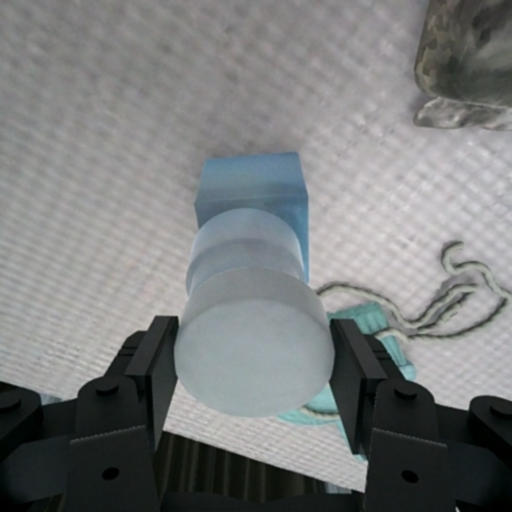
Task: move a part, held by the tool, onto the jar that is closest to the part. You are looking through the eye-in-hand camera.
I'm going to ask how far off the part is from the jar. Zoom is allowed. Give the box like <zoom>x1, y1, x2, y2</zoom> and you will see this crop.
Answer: <zoom>100, 130, 370, 400</zoom>
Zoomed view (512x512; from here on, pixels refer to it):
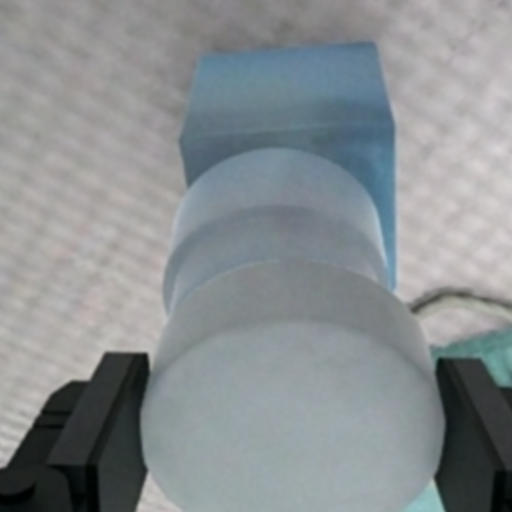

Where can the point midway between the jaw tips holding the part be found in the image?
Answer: (292, 416)

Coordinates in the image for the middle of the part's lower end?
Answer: (292, 373)

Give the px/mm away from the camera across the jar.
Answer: 3.6

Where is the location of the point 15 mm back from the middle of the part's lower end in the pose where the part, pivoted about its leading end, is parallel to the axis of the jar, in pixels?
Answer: (293, 438)

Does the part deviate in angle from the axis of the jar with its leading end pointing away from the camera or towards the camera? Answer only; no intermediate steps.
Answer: away

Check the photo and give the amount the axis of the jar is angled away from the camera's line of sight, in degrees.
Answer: 44 degrees

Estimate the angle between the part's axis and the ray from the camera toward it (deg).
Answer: 40 degrees

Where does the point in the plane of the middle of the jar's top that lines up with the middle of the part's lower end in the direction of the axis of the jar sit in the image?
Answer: (292, 319)

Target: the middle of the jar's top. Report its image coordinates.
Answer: (276, 349)

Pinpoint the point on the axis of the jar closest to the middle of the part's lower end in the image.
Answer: (275, 404)

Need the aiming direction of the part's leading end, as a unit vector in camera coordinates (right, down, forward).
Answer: [0.00, -0.50, 0.86]

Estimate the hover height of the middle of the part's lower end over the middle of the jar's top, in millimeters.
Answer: 15 mm

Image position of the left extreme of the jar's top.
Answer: (164, 350)

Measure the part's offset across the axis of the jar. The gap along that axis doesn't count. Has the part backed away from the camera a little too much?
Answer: No

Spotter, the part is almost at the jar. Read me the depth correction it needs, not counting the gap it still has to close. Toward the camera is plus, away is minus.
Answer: -8 mm

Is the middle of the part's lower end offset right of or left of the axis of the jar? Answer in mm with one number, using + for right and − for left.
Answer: 3

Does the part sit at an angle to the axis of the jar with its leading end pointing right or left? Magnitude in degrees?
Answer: right, 1 degree
